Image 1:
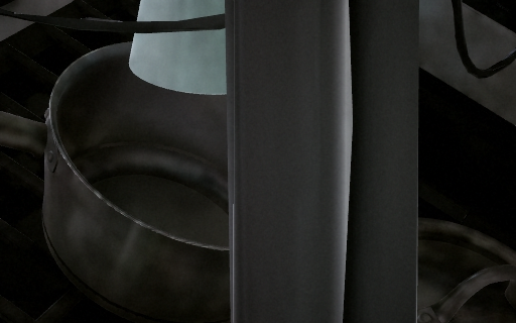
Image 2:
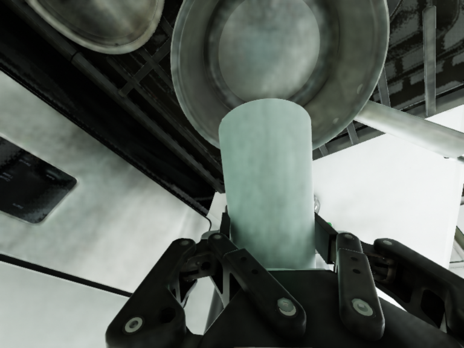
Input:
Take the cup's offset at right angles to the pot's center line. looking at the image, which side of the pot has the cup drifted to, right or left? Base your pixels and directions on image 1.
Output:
left
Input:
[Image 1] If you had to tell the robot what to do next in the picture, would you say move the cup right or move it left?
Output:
I'd say move it right.
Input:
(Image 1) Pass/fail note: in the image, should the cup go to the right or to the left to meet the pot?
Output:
To the right
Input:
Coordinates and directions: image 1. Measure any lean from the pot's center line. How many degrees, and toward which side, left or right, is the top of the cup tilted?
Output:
15.6 degrees, left
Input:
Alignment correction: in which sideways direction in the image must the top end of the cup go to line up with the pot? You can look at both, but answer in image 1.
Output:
Right
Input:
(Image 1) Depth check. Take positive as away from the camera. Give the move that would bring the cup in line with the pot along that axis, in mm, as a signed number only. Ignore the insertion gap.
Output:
-27.4
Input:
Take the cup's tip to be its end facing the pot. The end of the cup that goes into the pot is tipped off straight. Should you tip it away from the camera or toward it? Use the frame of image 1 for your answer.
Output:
away
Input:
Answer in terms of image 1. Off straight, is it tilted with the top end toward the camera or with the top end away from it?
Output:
Top away
